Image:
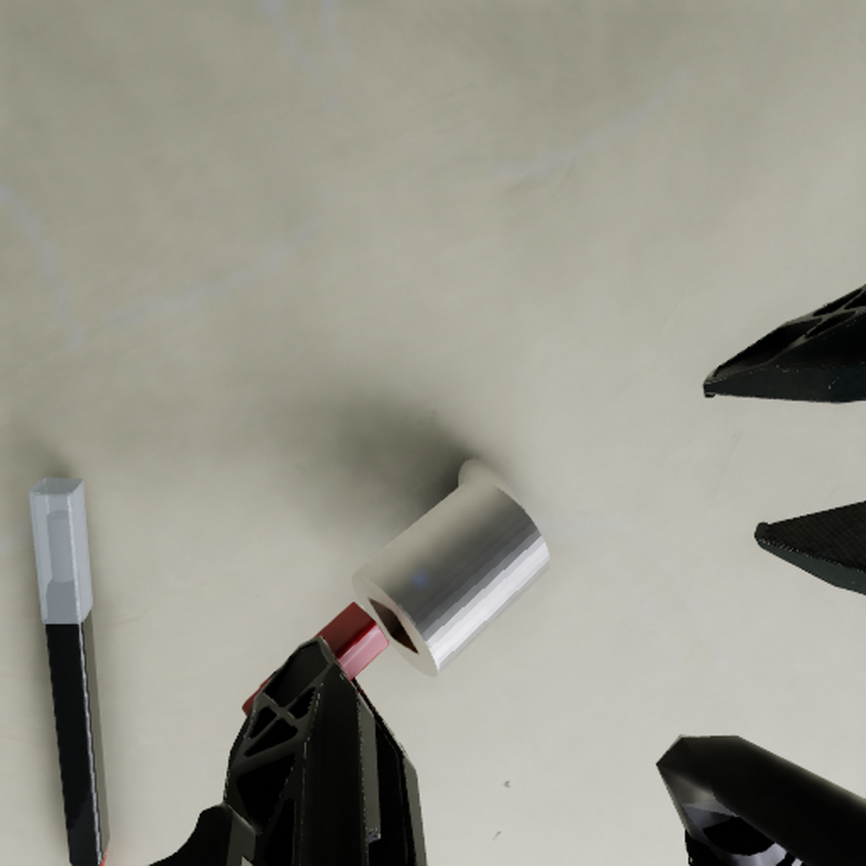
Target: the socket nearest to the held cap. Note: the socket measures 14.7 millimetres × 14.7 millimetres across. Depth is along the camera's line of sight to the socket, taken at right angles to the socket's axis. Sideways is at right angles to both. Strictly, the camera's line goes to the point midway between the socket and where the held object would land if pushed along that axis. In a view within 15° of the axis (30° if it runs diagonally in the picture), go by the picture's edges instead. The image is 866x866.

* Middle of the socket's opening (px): (392, 625)
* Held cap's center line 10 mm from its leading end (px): (340, 650)
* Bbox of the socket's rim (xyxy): [366, 596, 420, 655]
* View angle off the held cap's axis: 83°
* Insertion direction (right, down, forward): [0.72, -0.54, 0.43]
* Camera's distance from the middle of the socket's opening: 18.5 cm
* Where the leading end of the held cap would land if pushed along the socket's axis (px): (386, 609)
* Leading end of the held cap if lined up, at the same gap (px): (378, 637)

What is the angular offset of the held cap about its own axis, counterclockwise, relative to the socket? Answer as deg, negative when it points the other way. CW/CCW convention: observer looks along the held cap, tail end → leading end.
-18

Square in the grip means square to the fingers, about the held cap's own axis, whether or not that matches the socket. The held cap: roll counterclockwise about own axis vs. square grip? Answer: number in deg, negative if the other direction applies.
-9

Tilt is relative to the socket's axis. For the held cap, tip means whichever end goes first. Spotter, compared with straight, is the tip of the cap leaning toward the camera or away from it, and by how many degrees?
Toward the camera, 5°

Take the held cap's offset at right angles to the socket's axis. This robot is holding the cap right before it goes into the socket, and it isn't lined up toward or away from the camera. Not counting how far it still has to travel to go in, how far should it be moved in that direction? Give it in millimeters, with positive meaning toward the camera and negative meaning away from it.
-5 mm

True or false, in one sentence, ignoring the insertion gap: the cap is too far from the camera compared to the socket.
False, it is not too far from the camera.
